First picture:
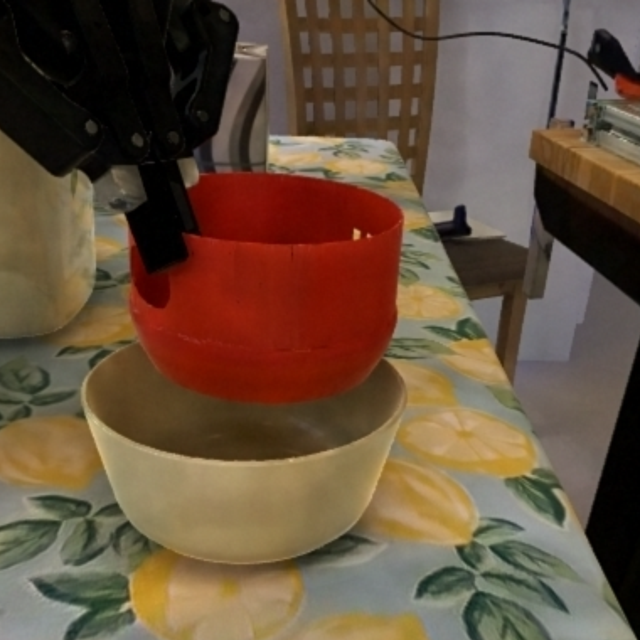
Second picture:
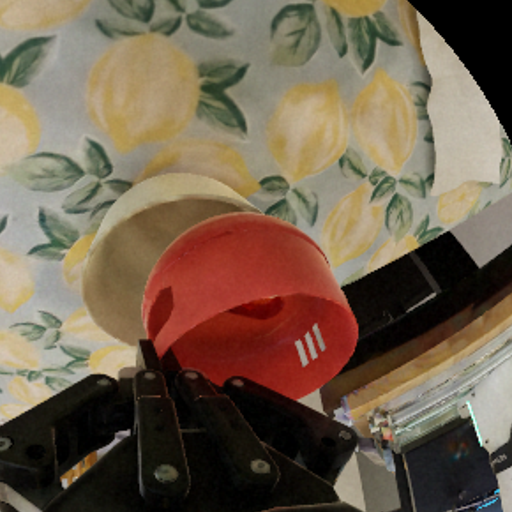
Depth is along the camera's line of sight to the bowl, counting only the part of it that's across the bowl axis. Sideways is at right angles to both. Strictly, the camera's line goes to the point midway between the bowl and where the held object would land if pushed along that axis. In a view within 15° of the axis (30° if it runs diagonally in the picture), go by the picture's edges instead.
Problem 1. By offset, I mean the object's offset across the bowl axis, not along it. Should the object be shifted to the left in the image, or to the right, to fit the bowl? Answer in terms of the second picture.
It should be shifted to the left.

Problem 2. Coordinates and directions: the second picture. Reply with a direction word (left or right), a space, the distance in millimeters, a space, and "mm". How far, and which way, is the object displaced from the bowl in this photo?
right 29.4 mm

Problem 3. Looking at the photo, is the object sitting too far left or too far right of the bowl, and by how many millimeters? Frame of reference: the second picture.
Too far right, 29.4 mm
